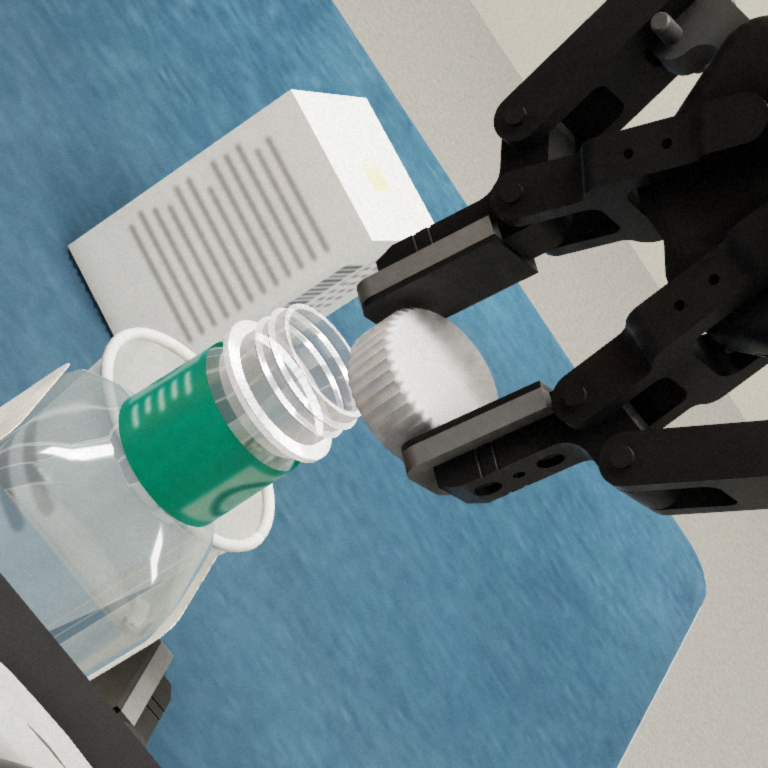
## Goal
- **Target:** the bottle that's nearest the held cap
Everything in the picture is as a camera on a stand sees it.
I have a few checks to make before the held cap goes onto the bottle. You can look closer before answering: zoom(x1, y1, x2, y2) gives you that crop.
zoom(170, 260, 540, 630)
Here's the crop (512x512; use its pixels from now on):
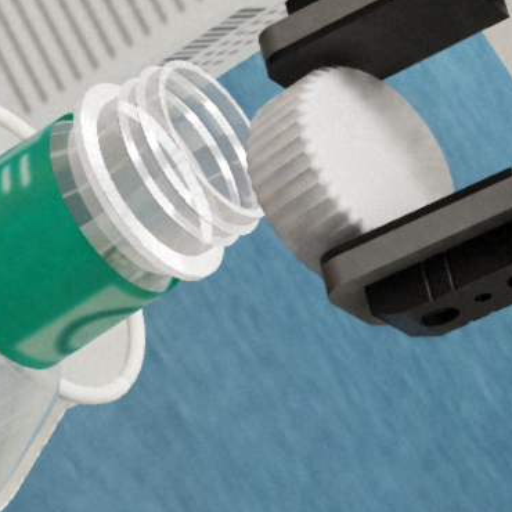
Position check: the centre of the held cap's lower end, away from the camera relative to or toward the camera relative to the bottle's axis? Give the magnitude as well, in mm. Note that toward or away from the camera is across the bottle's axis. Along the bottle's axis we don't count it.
Away, 3.6 mm
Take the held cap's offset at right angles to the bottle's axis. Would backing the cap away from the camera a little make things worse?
Yes
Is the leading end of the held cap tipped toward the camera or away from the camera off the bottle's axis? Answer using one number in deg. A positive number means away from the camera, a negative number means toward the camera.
11
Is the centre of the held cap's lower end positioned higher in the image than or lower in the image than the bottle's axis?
Lower
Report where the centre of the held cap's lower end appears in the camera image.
[325, 196]
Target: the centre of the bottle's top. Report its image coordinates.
[217, 138]
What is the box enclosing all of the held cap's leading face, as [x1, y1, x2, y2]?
[243, 99, 404, 294]
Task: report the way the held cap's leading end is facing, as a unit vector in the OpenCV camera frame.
[-0.68, 0.47, 0.56]
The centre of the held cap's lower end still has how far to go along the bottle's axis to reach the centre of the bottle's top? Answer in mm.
9.4 mm
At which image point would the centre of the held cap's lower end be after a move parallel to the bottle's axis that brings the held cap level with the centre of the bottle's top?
[281, 223]
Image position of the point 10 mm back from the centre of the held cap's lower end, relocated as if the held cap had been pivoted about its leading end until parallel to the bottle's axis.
[372, 166]
